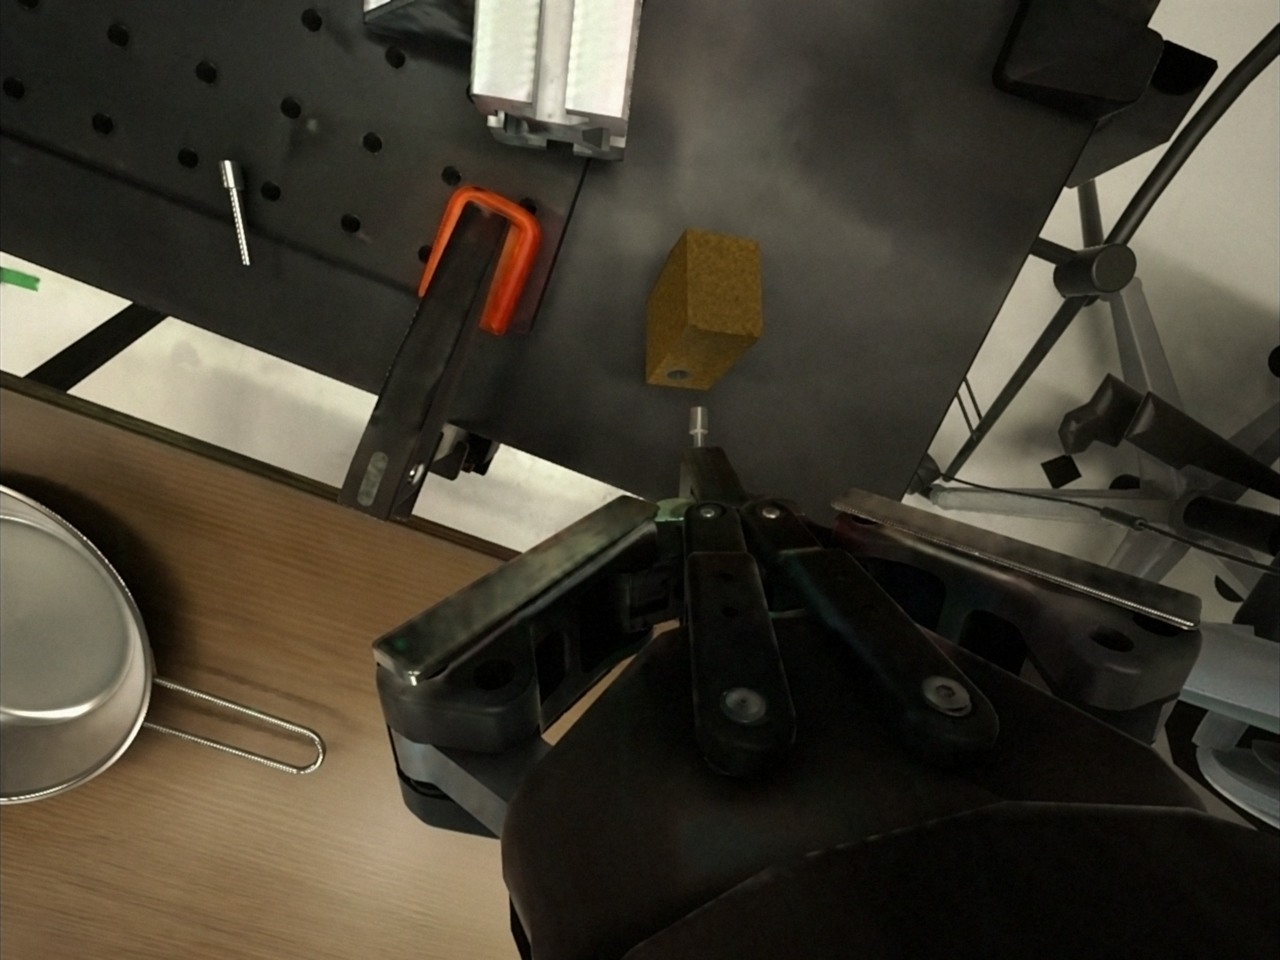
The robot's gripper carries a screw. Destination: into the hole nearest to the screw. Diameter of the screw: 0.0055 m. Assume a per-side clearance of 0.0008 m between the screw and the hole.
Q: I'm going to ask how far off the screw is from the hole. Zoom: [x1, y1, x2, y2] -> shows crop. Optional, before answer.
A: [630, 360, 770, 500]
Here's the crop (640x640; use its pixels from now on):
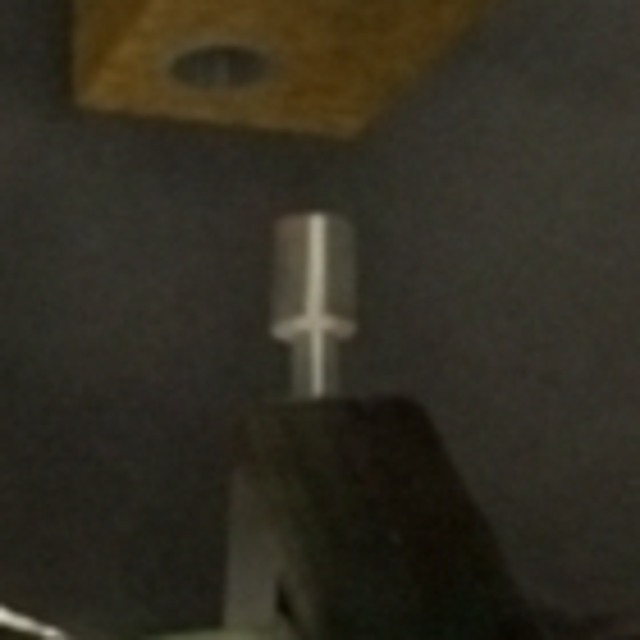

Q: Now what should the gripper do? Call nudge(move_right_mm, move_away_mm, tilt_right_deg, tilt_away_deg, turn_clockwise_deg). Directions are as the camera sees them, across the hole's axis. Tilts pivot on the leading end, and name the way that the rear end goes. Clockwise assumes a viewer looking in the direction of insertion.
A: nudge(-6.0, 2.5, 0, 0, 0)
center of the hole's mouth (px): [221, 67]
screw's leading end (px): [311, 225]
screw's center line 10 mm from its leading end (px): [314, 370]
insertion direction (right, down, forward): [0.01, -0.97, 0.23]
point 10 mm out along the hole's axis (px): [221, 205]
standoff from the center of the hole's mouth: 12.5 mm
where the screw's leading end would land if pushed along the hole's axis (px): [309, 50]
